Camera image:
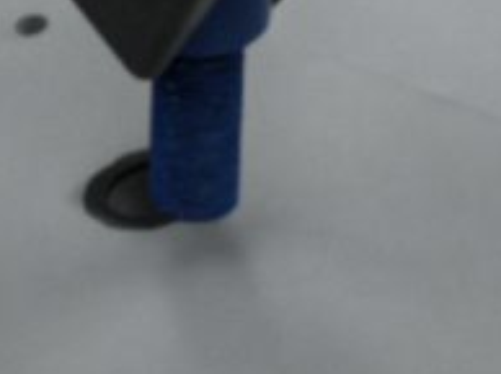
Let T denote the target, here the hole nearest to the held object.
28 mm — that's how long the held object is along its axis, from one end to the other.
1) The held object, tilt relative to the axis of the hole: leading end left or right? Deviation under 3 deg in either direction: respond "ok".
left
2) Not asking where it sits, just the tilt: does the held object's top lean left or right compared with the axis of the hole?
right
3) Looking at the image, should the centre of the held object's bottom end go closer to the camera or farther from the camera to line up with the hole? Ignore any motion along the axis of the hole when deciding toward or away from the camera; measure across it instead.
farther
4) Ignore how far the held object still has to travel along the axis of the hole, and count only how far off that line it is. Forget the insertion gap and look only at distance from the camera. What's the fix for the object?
Move it away from the camera.
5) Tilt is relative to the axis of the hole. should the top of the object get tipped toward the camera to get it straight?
no
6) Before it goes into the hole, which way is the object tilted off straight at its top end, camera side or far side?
Camera side
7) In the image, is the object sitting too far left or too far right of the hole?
Right
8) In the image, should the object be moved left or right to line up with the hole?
Left
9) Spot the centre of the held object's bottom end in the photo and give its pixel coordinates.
(193, 196)
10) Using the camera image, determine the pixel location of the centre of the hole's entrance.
(153, 187)
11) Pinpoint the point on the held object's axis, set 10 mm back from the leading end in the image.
(192, 108)
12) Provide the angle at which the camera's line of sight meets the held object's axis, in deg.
51
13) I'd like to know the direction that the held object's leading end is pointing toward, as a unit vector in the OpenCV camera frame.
[0.03, 0.79, 0.62]
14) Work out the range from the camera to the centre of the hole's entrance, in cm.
59.3 cm
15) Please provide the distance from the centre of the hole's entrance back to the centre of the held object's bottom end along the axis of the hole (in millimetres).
5
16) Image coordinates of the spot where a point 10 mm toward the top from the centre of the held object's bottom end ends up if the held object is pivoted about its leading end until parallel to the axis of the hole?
(173, 106)
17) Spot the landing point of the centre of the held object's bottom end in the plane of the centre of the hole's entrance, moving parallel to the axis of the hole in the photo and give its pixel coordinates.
(203, 238)
